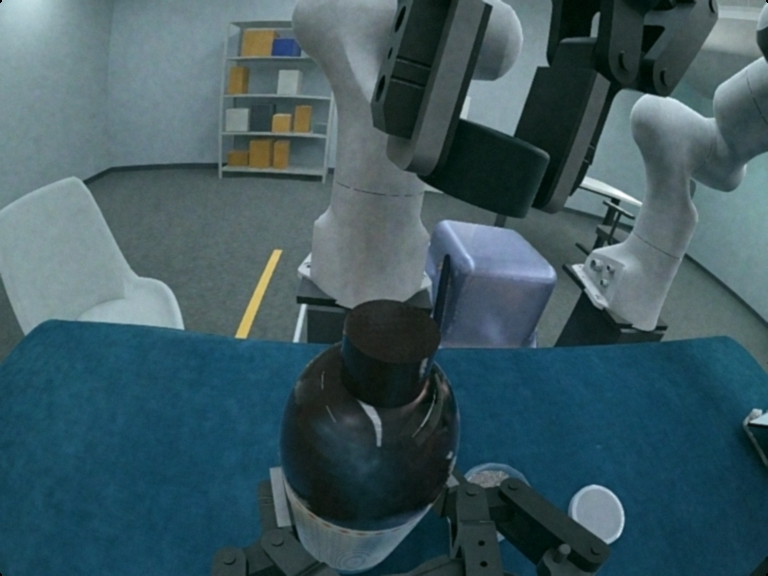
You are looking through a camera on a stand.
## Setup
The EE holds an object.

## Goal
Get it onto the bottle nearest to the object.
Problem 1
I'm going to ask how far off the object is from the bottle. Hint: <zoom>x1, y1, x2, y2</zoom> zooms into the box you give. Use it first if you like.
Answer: <zoom>270, 50, 660, 440</zoom>
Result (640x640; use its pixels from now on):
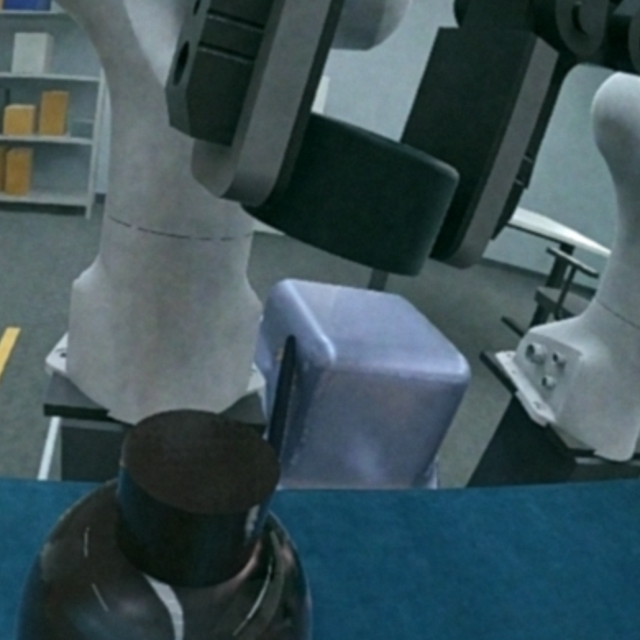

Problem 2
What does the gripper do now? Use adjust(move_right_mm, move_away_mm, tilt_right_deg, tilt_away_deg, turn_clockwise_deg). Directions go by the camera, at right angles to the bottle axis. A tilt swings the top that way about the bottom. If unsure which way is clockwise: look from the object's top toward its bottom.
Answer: adjust(-10.7, -14.9, -6, -3, 0)

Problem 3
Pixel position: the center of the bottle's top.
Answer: (202, 455)

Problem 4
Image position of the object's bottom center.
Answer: (331, 235)

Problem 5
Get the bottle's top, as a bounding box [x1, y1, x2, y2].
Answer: [121, 408, 280, 513]

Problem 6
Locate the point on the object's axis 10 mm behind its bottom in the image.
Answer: (354, 171)

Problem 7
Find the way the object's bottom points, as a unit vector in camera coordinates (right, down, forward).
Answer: [-0.26, 0.83, 0.50]

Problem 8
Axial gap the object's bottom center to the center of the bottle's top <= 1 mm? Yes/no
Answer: no

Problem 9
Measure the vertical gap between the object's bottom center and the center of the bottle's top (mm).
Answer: 33

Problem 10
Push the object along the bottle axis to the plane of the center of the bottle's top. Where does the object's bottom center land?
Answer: (281, 419)

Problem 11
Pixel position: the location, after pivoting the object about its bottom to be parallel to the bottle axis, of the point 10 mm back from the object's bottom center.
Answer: (347, 169)

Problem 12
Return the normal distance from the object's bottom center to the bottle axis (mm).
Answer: 18
